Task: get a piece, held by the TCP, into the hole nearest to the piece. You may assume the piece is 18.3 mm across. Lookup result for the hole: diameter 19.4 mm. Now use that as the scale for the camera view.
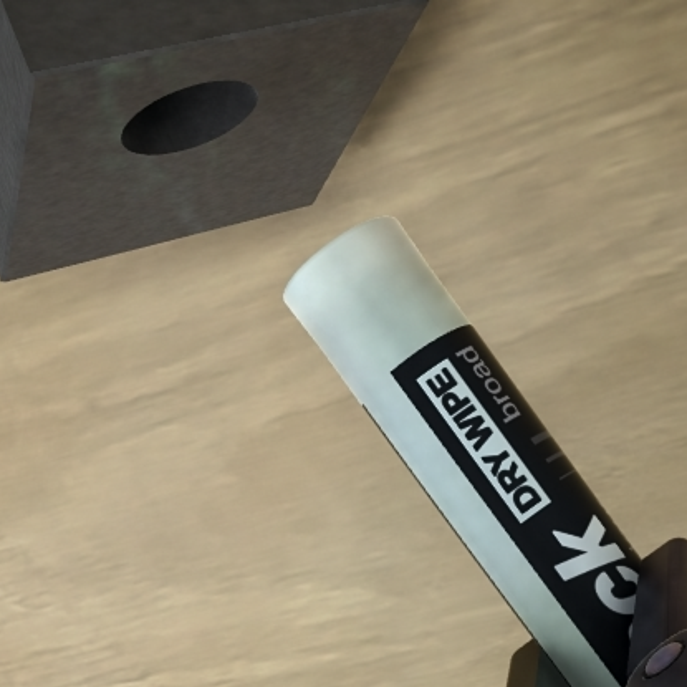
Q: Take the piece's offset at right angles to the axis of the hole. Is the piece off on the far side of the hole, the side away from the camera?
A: No
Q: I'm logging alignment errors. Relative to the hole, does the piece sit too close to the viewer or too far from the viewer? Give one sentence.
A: It sits too close to the viewer.
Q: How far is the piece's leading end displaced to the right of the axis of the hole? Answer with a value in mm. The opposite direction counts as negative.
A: 11.2
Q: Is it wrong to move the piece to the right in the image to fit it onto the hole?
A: Yes
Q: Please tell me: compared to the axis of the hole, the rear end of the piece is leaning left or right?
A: right
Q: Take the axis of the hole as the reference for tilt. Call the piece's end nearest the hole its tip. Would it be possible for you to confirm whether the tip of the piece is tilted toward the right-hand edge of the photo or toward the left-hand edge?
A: It is tilted toward the left-hand edge.
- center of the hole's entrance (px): (190,118)
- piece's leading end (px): (339,258)
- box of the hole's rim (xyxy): [120, 80, 257, 154]
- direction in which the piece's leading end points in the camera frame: [-0.59, -0.80, 0.10]
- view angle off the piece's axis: 74 degrees
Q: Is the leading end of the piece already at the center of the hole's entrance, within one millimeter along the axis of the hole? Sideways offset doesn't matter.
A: no
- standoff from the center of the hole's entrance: 26.6 mm
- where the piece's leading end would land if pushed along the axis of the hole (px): (264,79)
